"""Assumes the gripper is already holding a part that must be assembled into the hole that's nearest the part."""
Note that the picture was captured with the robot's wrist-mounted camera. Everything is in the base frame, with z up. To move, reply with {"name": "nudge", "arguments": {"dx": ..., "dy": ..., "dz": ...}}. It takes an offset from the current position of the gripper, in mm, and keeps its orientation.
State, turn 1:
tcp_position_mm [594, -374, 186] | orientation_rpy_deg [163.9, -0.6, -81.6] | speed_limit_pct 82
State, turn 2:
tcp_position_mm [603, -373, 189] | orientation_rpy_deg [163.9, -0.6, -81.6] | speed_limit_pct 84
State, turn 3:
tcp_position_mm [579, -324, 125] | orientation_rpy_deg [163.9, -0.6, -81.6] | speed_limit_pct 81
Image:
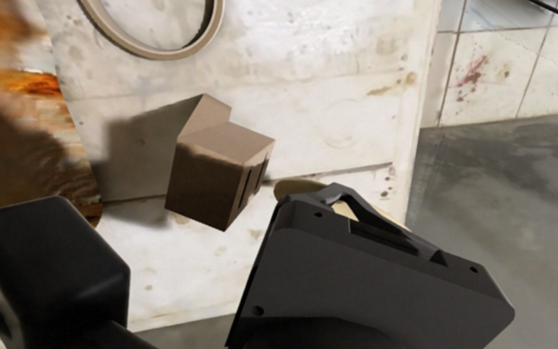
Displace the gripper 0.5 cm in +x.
{"name": "nudge", "arguments": {"dx": 5, "dy": 0, "dz": 0}}
